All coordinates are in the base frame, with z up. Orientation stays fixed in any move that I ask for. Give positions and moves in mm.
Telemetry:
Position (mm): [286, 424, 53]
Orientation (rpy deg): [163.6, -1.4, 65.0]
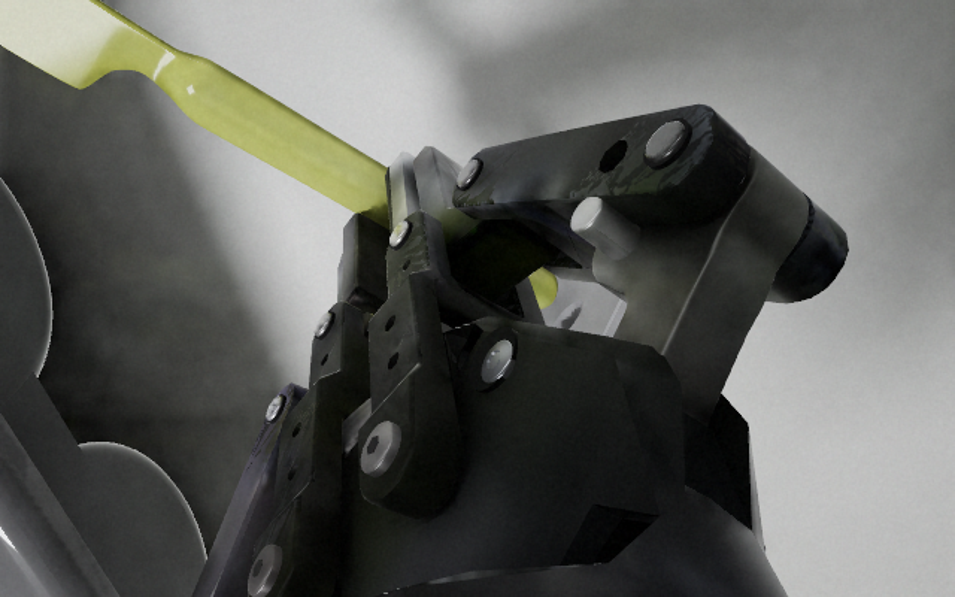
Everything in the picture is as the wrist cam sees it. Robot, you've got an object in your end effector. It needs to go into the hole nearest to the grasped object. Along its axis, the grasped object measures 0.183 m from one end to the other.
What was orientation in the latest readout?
[163.6, -1.4, 65.0]
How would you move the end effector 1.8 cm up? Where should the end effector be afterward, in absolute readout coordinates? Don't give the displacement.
[286, 424, 71]
